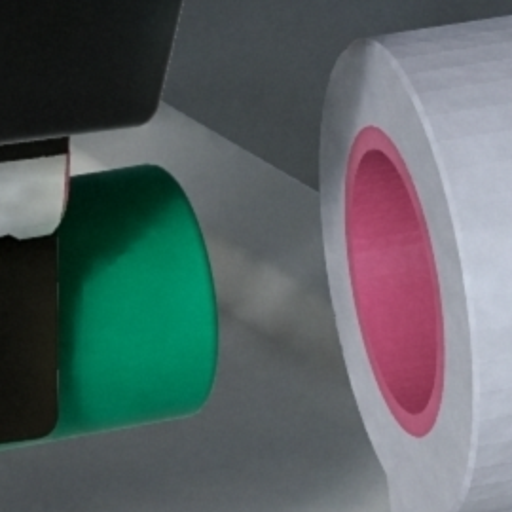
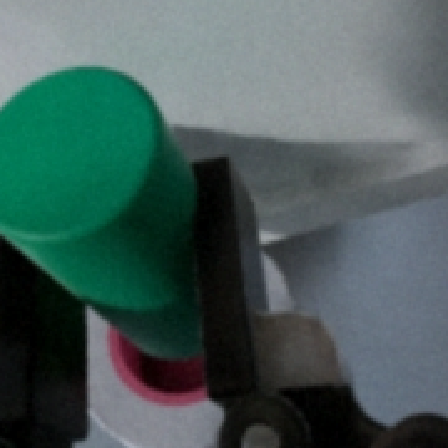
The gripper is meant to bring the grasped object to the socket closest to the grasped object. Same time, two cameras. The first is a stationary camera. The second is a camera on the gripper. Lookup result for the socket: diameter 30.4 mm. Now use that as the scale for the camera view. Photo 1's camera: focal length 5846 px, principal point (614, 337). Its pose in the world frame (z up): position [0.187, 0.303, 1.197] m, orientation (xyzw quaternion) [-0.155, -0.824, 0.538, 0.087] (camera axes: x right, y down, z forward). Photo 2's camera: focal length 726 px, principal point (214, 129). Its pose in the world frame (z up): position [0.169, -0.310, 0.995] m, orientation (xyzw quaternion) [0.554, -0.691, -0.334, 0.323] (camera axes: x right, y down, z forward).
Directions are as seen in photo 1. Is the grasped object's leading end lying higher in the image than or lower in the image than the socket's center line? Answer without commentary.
Higher
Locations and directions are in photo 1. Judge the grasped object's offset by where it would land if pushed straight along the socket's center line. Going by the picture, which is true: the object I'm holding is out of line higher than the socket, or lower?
higher
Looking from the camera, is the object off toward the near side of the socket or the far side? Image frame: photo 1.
Far side
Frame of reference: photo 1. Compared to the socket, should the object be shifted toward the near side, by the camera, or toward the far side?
Toward the near side, 5 mm.
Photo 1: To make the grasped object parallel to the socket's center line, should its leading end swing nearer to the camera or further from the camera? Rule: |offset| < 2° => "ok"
Nearer
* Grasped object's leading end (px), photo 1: (178, 288)
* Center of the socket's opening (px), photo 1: (393, 281)
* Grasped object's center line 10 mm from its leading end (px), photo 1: (93, 302)
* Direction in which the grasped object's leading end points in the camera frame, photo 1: [0.91, -0.16, 0.38]
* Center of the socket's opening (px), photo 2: (180, 327)
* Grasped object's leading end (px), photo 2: (182, 291)
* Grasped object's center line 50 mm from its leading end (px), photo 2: (93, 183)
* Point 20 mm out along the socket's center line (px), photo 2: (159, 297)
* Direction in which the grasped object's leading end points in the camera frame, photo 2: [0.24, 0.51, 0.82]
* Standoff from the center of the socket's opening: 24 mm
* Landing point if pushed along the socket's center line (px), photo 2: (203, 328)
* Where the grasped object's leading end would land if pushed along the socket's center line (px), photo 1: (377, 255)
